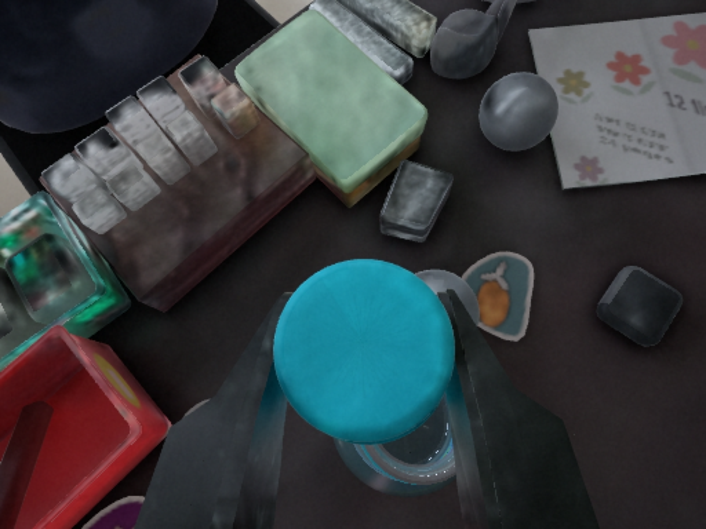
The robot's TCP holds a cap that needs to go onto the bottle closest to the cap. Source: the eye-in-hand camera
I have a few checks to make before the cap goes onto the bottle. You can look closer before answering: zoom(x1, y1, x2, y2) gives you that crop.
zoom(190, 189, 530, 529)
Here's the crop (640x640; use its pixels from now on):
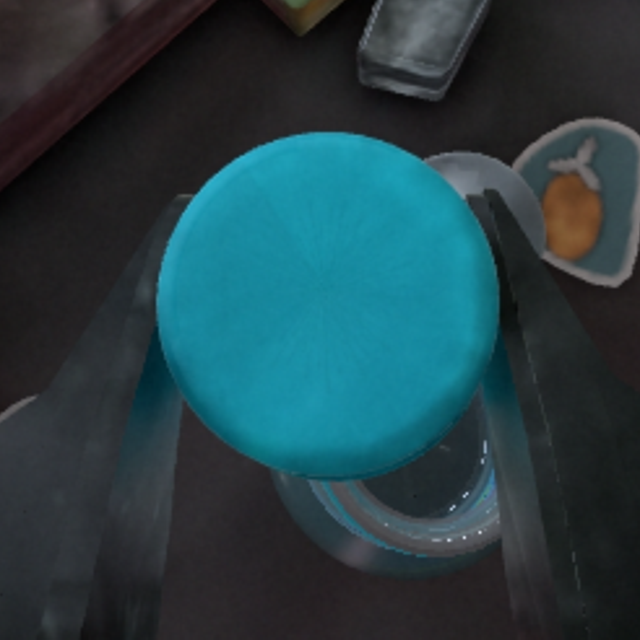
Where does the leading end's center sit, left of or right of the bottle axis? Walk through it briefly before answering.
Leading end at [333, 315], bottle at [434, 429]
Gap along the axis ≈ 9.0 mm
Pushed straight on, it lands at [336, 324]
Its miss has a component of 95.5 px left
Scale that way ≈ 9.03 px/mm
Offset = 95.5 / 9.03 = 10.6 mm
Answer: left
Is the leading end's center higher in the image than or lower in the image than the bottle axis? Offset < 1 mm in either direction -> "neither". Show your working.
Leading end at [333, 315], bottle at [434, 429]
Gap along the axis ≈ 9.0 mm
Pushed straight on, it lands at [336, 324]
Its miss has a component of 105.8 px up in the image
Scale that way ≈ 9.27 px/mm
Offset = 105.8 / 9.27 = 11.4 mm
Answer: higher
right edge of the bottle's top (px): [549, 429]
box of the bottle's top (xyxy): [325, 317, 547, 551]
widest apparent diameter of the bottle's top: 237 px
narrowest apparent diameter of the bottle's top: 219 px
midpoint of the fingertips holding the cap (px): [331, 206]
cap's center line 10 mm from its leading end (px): [328, 302]
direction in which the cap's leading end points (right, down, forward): [0.07, 0.31, 0.95]
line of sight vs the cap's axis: 7°
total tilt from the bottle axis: 0°
